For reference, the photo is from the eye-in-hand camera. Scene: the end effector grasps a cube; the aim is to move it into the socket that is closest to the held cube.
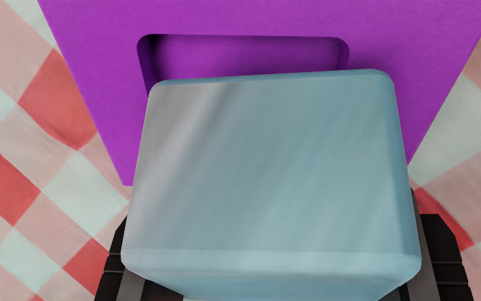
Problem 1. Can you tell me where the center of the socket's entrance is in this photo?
(241, 116)
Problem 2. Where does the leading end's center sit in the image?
(271, 134)
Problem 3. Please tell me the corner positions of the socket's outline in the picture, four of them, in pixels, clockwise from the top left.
(127, 33), (357, 37), (320, 174), (165, 167)
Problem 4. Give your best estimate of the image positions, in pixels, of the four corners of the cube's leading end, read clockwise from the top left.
(141, 76), (398, 61), (359, 173), (197, 175)
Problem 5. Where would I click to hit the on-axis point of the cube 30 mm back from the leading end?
(269, 247)
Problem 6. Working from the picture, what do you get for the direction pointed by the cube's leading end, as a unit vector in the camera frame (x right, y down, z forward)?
[0.05, -0.90, 0.43]
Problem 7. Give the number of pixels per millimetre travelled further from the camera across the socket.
2.4
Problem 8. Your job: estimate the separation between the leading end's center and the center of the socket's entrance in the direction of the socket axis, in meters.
0.0109 m
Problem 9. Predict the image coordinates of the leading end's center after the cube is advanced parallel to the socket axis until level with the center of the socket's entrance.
(271, 105)
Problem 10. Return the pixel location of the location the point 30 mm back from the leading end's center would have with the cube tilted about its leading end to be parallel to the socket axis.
(269, 238)
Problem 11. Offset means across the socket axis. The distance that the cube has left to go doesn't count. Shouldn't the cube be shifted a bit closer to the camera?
No
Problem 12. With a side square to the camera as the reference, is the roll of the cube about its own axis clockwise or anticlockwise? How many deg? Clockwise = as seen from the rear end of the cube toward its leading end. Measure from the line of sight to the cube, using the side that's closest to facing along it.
Anticlockwise, 4°
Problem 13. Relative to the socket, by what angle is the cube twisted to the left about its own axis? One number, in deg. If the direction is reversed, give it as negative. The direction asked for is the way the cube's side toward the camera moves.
+6
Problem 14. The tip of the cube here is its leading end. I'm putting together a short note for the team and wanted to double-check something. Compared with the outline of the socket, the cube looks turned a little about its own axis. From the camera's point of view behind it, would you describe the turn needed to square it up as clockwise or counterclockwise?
Clockwise
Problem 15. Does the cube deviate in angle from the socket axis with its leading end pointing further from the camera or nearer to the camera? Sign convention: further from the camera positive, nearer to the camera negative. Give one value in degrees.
-11
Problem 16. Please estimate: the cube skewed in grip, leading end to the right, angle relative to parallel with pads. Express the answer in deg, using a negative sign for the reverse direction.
0
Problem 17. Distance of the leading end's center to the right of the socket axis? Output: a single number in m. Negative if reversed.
+0.0085
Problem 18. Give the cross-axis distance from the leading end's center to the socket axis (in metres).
0.0099 m
